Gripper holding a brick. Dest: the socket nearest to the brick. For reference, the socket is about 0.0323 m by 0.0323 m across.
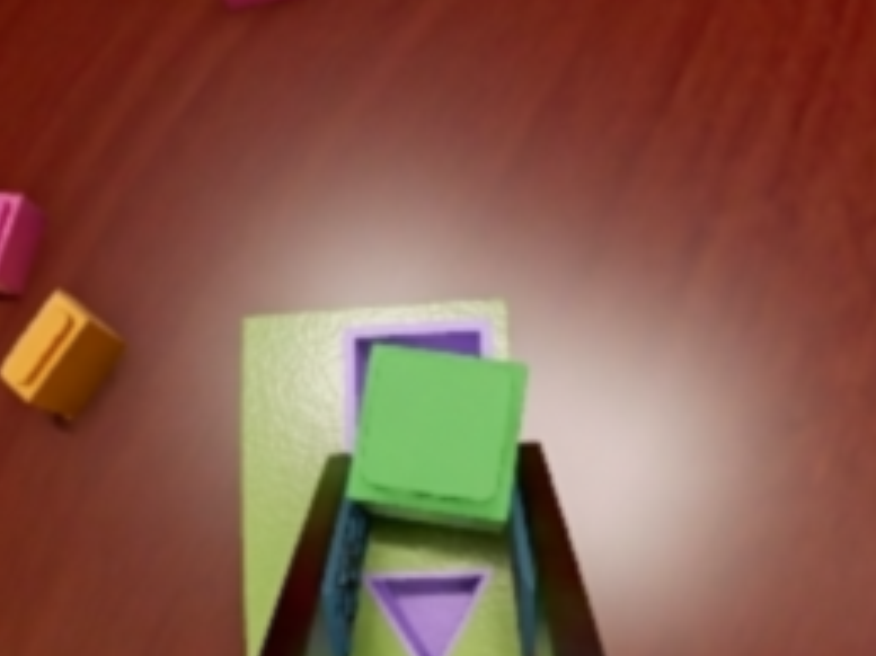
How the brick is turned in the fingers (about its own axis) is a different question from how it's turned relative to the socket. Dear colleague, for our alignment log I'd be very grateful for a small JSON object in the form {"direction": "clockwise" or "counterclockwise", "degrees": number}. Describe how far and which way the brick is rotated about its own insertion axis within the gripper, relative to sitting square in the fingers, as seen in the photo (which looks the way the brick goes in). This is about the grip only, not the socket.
{"direction": "clockwise", "degrees": 12}
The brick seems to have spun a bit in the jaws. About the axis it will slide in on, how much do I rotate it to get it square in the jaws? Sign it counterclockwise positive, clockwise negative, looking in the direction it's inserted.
12°
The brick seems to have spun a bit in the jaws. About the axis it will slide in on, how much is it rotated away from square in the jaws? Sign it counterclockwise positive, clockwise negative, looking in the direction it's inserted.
-12°
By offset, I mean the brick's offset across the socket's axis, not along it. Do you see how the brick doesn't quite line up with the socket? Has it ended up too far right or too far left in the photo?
It's ended up too far right.
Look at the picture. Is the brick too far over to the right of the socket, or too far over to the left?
right
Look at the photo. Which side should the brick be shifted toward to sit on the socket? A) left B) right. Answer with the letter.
A
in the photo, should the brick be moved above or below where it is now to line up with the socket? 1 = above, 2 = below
1
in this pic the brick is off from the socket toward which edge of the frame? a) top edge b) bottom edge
b
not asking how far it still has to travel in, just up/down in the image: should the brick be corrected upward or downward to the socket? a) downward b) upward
b
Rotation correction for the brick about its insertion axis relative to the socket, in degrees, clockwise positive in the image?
-11
